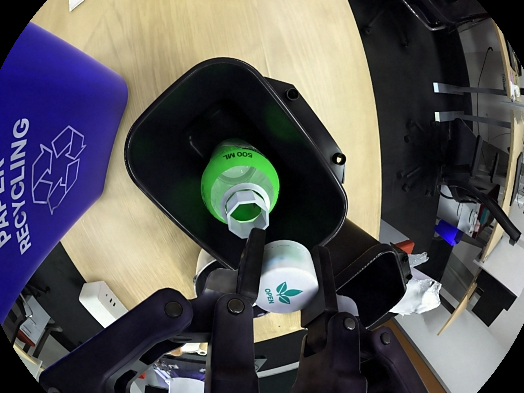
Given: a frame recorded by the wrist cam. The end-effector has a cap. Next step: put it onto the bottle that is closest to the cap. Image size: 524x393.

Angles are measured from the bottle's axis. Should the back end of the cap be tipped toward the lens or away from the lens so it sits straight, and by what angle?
Away from the lens, 4°

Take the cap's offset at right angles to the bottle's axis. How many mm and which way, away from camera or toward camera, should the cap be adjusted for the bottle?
18 mm toward the camera.

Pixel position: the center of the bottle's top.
(248, 220)

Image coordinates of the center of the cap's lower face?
(282, 264)

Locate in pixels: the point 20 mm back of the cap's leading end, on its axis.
(284, 292)

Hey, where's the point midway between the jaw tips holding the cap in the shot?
(284, 249)

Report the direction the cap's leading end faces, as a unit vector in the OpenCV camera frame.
[0.03, -0.34, 0.94]

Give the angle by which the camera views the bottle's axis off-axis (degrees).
27 deg

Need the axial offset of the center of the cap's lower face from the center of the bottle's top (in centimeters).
2.2 cm

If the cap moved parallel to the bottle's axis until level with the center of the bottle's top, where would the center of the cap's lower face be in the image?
(272, 240)

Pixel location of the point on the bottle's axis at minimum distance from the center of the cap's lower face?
(254, 242)
